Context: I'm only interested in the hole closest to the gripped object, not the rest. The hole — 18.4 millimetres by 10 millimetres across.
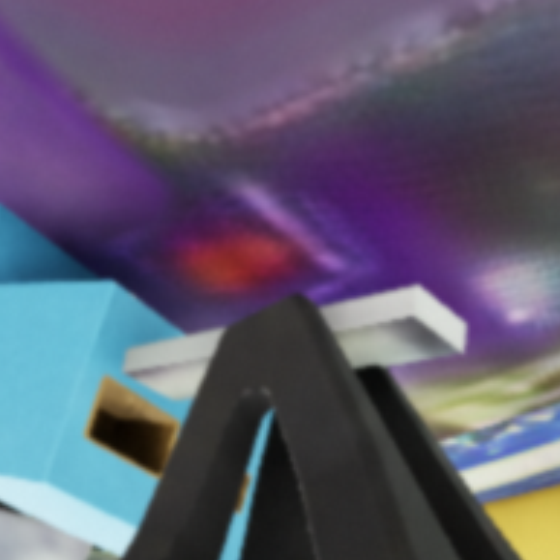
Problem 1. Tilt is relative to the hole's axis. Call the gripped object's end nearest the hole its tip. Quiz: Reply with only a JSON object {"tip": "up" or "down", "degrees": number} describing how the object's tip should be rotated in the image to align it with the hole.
{"tip": "up", "degrees": 9}
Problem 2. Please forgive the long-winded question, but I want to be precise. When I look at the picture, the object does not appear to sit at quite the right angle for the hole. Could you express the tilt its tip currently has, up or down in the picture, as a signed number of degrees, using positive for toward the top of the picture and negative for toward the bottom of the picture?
-9°
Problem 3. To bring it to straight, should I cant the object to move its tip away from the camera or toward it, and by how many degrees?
Tip toward the camera, 2°
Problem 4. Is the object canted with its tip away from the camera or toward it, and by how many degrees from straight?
Tip away from the camera, 2°
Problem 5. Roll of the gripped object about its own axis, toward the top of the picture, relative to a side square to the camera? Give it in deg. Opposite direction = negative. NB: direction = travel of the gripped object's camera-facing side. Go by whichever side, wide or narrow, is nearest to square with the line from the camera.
+29
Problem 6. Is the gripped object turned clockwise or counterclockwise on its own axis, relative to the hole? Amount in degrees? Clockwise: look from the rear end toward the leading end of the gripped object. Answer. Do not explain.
3° counterclockwise
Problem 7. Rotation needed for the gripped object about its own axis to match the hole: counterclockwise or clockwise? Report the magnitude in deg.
3° clockwise
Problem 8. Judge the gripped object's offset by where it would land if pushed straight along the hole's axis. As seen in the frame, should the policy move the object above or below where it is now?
Below
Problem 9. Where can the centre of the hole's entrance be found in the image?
[134, 429]
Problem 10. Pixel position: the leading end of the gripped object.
[152, 375]
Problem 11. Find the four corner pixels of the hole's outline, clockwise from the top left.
[107, 378], [176, 423], [159, 476], [87, 436]
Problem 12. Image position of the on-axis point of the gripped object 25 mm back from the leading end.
[268, 353]
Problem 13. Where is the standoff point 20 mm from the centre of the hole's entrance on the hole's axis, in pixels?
[225, 438]
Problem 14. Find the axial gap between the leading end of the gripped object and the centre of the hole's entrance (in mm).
3.5
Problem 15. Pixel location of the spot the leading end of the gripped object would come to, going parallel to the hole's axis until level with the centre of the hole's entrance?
[137, 374]
